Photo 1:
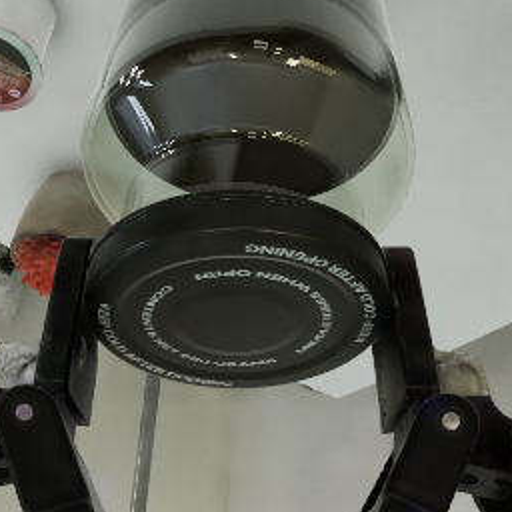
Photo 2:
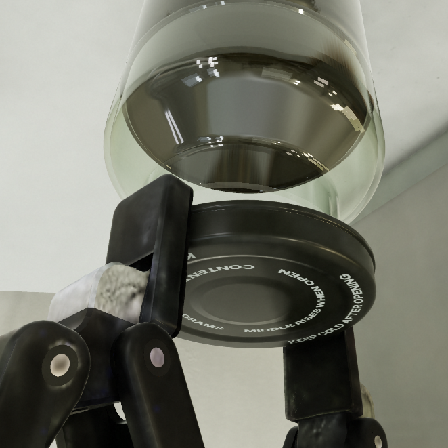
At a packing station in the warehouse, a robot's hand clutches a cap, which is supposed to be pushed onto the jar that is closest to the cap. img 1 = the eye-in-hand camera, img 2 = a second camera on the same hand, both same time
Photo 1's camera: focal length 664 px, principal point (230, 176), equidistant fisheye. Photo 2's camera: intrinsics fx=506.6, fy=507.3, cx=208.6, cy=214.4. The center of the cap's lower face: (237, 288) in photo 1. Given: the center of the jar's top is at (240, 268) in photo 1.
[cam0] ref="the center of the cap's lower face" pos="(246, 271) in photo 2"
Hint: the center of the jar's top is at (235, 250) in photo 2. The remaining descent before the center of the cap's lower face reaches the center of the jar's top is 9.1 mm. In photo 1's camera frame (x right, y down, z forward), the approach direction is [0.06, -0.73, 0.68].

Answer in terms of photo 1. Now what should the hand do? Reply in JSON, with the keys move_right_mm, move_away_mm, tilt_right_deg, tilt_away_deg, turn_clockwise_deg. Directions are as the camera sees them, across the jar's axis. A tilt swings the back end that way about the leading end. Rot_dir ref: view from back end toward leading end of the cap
{"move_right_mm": 0.4, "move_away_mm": 4.9, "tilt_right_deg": -3, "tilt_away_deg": 0, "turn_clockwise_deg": 0}
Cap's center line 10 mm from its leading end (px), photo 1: (236, 327)
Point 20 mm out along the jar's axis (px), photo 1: (235, 341)
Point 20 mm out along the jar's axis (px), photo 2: (231, 313)
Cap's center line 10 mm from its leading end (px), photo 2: (245, 305)
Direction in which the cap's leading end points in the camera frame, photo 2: [0.05, -0.82, 0.57]
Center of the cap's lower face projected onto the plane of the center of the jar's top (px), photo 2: (247, 244)
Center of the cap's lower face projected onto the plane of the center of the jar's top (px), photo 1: (239, 255)
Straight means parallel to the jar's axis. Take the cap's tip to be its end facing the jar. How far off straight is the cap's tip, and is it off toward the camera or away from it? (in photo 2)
3°, toward the camera
